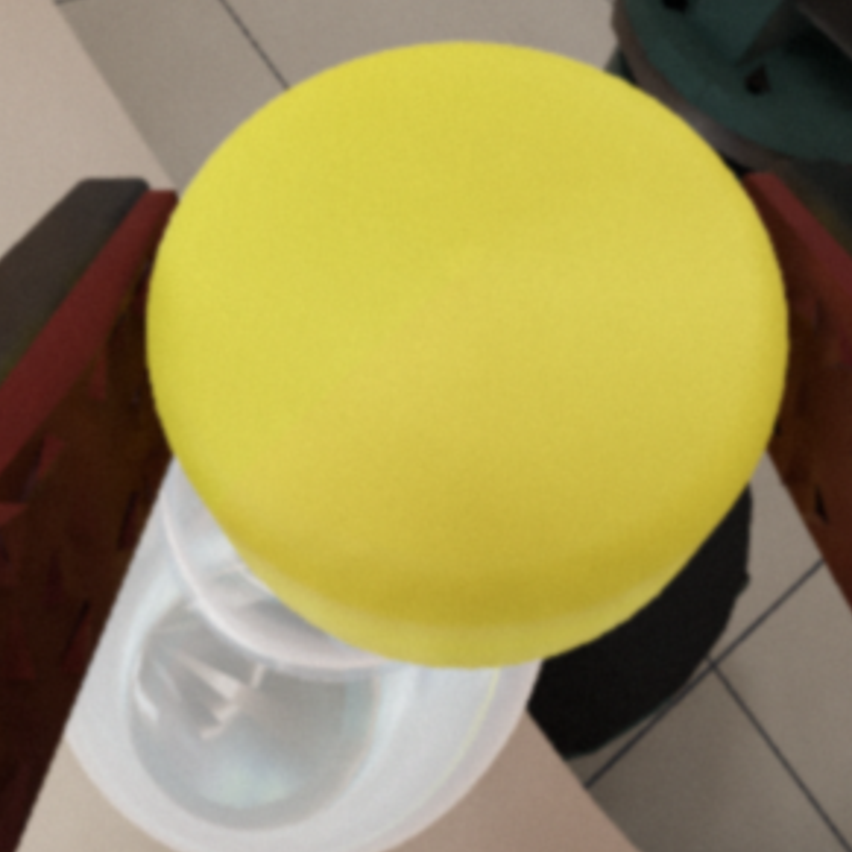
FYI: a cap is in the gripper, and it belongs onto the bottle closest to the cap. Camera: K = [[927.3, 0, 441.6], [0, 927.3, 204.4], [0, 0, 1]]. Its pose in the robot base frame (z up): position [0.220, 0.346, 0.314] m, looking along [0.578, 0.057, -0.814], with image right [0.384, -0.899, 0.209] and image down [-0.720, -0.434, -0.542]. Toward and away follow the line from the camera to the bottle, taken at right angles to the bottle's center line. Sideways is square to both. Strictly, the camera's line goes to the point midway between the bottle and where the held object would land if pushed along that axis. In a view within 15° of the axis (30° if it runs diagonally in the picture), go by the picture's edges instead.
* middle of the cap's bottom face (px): [462, 375]
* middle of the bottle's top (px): [367, 422]
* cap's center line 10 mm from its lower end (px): [464, 318]
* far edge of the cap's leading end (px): [551, 175]
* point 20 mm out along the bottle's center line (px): [406, 326]
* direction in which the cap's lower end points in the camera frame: [0.00, 0.54, 0.84]
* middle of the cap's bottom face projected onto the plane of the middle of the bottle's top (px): [420, 448]
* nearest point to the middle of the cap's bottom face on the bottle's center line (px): [398, 345]
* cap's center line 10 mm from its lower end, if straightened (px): [496, 317]
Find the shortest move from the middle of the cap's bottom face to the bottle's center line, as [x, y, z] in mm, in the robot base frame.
[0.0, 5.4, 0.0]
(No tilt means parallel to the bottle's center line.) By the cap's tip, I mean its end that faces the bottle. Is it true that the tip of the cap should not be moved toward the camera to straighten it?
No
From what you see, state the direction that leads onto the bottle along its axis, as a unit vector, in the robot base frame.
[0.00, 0.00, -1.00]
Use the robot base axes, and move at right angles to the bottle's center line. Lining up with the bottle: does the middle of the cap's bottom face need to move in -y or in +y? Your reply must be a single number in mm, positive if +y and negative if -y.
5
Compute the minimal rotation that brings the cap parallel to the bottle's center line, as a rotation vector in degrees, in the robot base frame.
[11, 6, 0]
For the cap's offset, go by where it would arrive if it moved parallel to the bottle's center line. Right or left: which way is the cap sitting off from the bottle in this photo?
right
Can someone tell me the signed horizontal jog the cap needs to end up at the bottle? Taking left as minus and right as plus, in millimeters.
-5 mm
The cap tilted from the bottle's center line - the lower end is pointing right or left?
right
